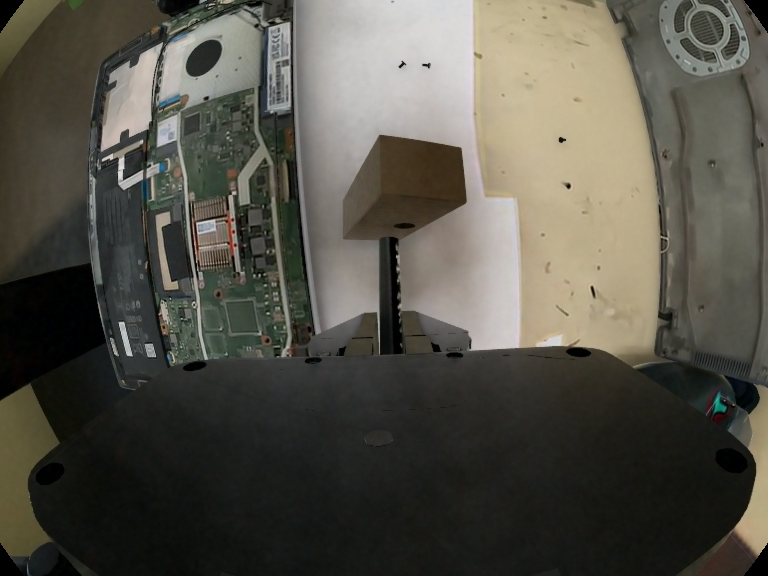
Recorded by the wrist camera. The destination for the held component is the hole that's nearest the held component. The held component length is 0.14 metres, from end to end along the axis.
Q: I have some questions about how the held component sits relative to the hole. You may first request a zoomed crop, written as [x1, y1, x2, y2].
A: [340, 210, 460, 330]
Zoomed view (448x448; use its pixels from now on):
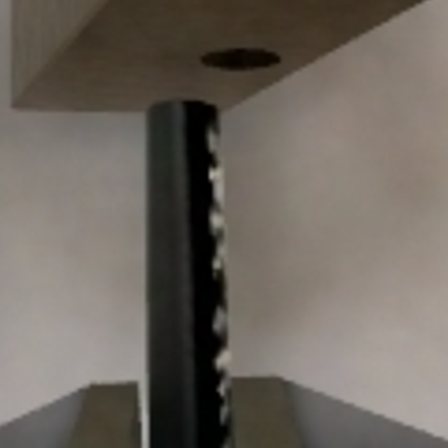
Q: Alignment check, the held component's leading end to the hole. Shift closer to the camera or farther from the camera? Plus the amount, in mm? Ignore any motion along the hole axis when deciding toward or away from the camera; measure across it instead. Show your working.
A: Leading end at (182, 111), hole at (241, 59)
Gap along the axis ≈ 6.1 mm
Pushed straight in, it lands at (181, 64)
Its miss has a component of 2.7 px farther from the camera
Scale that way ≈ 1.85 px/mm
Offset = 2.7 / 1.85 = 1.5 mm
Answer: 1.5 mm closer
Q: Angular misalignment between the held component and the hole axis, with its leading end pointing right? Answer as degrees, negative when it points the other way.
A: 0
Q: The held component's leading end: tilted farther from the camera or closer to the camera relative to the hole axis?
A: farther
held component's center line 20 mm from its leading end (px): (187, 269)
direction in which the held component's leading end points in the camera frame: [-0.03, -0.99, 0.13]
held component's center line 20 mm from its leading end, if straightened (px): (186, 271)
